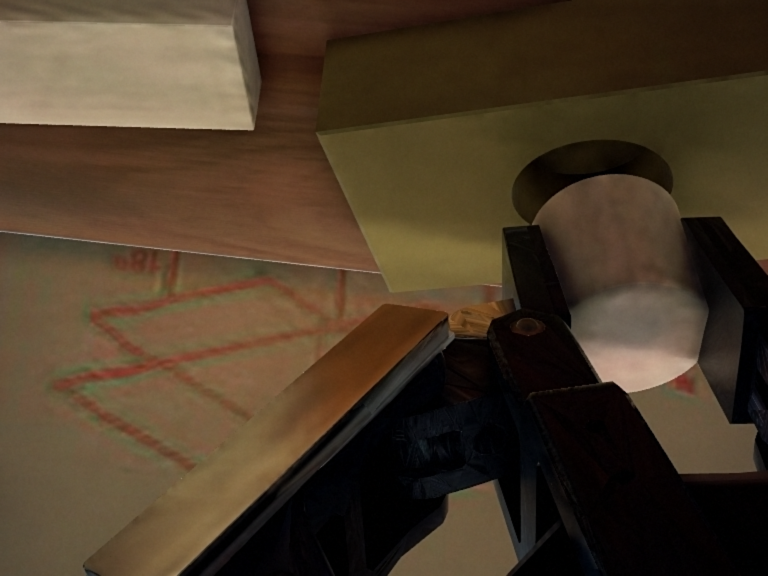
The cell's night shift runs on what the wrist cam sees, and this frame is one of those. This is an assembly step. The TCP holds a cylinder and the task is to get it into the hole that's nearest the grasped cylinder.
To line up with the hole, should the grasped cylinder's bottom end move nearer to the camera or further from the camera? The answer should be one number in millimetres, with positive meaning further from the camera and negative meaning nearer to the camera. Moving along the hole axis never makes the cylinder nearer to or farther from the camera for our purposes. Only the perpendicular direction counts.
0

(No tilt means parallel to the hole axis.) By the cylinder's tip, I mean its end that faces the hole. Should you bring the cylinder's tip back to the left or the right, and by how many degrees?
The right, 6°

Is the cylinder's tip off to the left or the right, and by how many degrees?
The left, 6°

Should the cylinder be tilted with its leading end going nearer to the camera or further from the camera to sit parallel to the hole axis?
nearer

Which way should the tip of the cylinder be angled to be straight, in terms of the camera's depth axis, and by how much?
Toward the camera, 12°

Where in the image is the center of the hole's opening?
(590, 191)

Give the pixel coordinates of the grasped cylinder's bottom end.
(603, 231)

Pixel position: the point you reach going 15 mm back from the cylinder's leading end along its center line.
(616, 285)

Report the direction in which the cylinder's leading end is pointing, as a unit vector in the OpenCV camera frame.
[0.01, -0.71, 0.71]

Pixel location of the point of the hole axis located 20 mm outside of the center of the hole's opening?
(598, 274)

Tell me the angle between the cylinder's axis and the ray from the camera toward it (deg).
43°

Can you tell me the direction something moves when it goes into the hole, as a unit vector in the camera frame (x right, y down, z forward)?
[0.05, -0.85, 0.53]

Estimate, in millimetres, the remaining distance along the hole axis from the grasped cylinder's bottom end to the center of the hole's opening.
10 mm

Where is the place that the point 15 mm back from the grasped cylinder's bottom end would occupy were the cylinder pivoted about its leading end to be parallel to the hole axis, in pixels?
(609, 296)

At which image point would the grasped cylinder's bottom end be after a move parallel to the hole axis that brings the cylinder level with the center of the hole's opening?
(599, 189)

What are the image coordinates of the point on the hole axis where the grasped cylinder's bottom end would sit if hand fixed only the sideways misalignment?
(594, 233)
